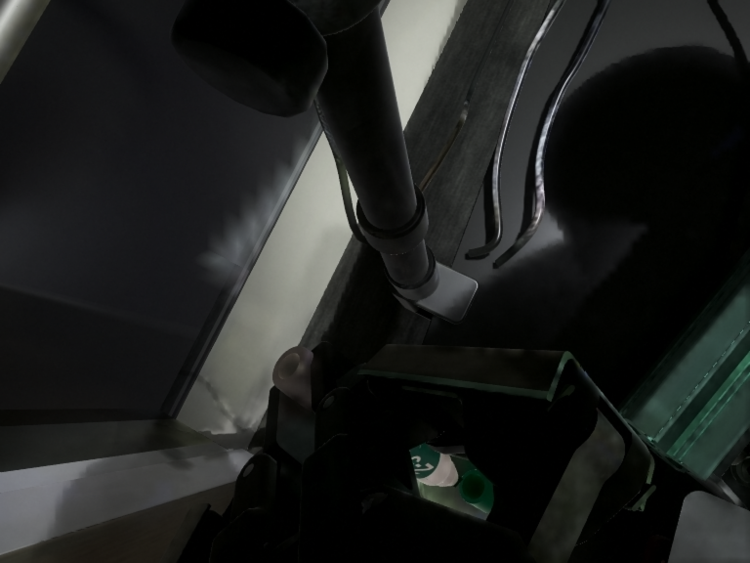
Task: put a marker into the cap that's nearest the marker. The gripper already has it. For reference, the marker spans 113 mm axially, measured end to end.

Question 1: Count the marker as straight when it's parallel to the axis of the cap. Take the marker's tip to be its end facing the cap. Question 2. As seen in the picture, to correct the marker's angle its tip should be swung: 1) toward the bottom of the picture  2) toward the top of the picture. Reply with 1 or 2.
2
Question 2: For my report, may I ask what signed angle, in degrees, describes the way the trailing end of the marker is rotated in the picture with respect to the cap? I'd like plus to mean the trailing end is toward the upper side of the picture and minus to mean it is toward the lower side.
+3.9°
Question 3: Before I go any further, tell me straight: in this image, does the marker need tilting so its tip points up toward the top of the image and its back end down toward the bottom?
Yes
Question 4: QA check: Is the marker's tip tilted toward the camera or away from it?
The tip is tilted 1.8° toward the camera.
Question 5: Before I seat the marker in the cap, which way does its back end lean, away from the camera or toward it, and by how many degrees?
Away from the camera, by 1.8 degrees.
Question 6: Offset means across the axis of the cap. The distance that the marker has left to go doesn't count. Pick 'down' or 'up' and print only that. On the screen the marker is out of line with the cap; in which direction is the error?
down
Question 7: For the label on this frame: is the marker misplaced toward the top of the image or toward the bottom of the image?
Bottom
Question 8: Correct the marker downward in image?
No
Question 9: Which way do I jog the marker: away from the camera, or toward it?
away
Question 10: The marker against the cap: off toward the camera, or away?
toward the camera
